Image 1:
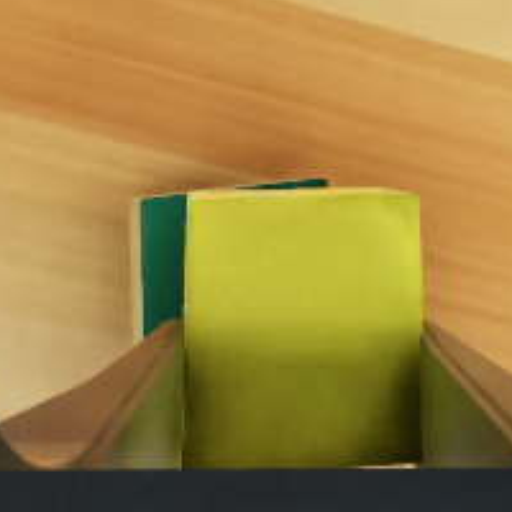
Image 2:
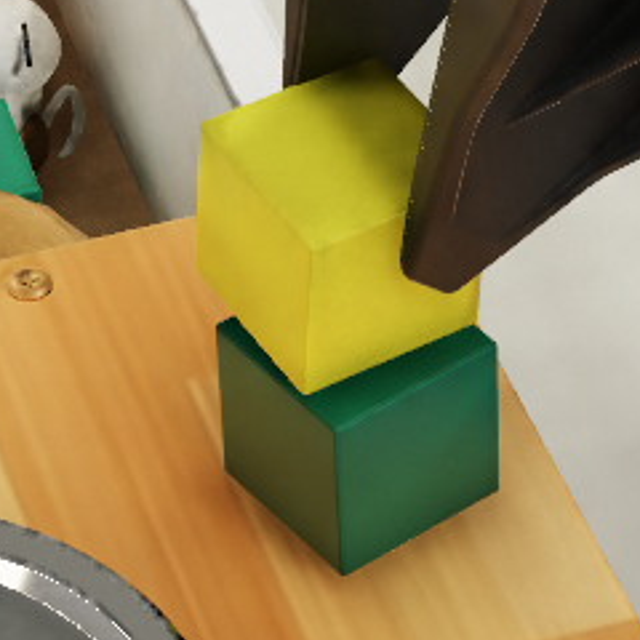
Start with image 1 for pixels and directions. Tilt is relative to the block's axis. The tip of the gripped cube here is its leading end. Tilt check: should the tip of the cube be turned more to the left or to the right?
left
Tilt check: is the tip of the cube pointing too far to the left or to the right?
right
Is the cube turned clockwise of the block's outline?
Yes.
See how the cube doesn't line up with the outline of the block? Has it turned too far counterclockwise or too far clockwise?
clockwise
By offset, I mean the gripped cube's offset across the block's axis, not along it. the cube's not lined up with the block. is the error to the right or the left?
to the right
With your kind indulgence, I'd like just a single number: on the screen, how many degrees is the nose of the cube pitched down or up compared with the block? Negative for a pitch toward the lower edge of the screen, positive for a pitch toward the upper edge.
+2°
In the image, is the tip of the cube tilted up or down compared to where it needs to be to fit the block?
up
